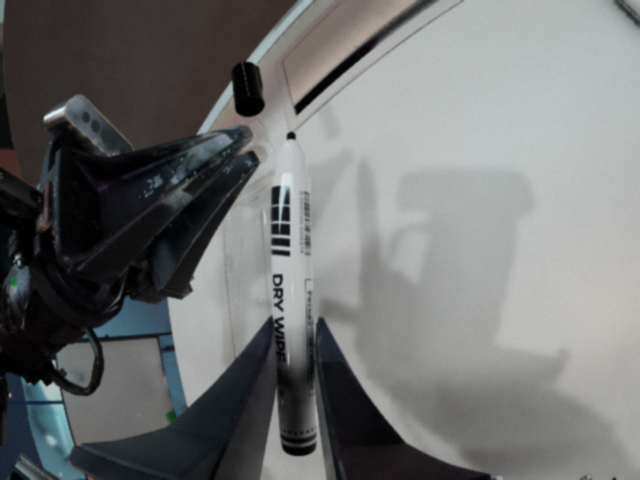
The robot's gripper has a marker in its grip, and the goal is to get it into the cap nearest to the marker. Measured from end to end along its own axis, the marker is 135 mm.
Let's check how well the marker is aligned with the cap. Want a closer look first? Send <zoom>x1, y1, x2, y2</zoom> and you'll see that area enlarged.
<zoom>190, 60, 340, 210</zoom>
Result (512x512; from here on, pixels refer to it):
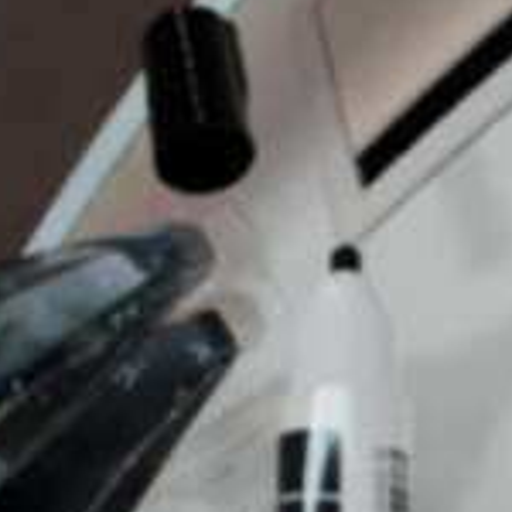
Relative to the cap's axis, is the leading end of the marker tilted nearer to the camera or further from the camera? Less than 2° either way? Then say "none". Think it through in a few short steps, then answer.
If it were straight, the marker would be seen about 50° from end-on
It's seen about 58° from end-on
Its back end leans 58 - 50 = 8° further from the camera, so its leading end points nearer to the camera
Answer: Nearer
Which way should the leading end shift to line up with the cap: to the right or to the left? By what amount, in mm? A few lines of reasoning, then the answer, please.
Leading end at [345, 242], cap at [205, 159]
Gap along the axis ≈ 25.8 mm
Pushed straight in, it lands at [311, 114]
Its miss has a component of 113.2 px to the right
Scale that way ≈ 6.96 px/mm
Offset = 113.2 / 6.96 = 16.3 mm
Answer: 16.3 mm left
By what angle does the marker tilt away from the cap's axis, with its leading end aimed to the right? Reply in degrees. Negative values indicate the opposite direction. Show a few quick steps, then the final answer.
Leading end at [345, 242]
30 mm back along its center line: [344, 462]
If it were straight, that would be at [399, 439]
The difference has a component of 56.9 px to the left
At about 8.72 px/mm, that's 56.9 / 8.72 = 6.5 mm
Its back end leans asin(6.5 / 30) = 13° that way, so its leading end points to the right
Answer: +13
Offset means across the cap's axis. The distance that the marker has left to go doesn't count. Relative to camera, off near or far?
Near
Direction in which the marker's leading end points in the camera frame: [-0.03, -0.99, 0.16]
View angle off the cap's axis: 43°
